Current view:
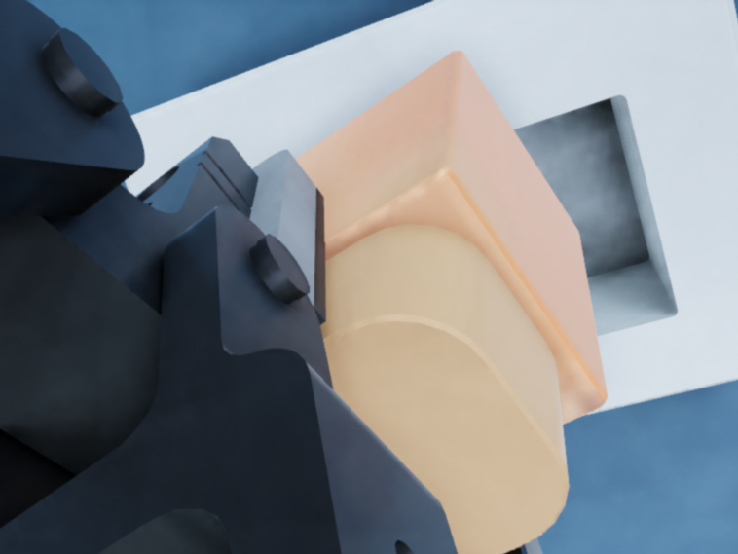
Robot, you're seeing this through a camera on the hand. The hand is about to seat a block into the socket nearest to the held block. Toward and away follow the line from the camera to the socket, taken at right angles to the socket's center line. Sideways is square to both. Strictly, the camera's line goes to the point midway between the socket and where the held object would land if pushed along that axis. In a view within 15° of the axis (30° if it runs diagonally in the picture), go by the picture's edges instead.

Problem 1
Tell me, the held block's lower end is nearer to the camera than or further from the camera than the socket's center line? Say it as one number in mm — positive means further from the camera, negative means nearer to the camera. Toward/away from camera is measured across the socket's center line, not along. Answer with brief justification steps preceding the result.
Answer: Leading end at x=333, y=261, socket at x=441, y=269
Gap along the axis ≈ 19.6 mm
Pushed straight in, it lands at x=354, y=230
Its miss has a component of 0.2 px nearer to the camera
Scale that way ≈ 6.0 px/mm
Offset = 0.2 / 6.0 = 0.0 mm
So: 0.0
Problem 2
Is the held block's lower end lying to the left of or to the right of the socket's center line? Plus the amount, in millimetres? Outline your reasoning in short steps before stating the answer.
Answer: Leading end at x=333, y=261, socket at x=441, y=269
Gap along the axis ≈ 19.6 mm
Pushed straight in, it lands at x=354, y=230
Its miss has a component of 95.7 px to the left
Scale that way ≈ 6.15 px/mm
Offset = 95.7 / 6.15 = 15.6 mm
So: 15.6 mm left
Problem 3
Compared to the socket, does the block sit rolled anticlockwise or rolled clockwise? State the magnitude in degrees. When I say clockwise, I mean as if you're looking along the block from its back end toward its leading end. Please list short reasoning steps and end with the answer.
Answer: Across its leading end, its midline runs from x=267, y=177 to x=393, y=338
Matched to the socket, that would run from x=292, y=165 to x=369, y=347
So it's rolled about 15° anticlockwise
So: 15 deg anticlockwise
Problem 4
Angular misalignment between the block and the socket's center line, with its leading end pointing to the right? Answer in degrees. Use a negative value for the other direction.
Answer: -7
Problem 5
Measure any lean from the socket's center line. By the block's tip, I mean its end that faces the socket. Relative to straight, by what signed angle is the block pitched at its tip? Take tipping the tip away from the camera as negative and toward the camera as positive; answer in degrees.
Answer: +11°
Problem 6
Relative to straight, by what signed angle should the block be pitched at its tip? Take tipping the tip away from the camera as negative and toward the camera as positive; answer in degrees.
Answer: -11°
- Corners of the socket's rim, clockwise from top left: x=217, y=227, x=625, y=93, x=679, y=315, x=290, y=415
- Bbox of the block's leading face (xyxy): [112, 46, 581, 422]
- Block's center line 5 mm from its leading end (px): x=328, y=277
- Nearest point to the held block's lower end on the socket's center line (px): x=431, y=305
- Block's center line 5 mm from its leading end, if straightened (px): x=327, y=270
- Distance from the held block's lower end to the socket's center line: 15.6 mm
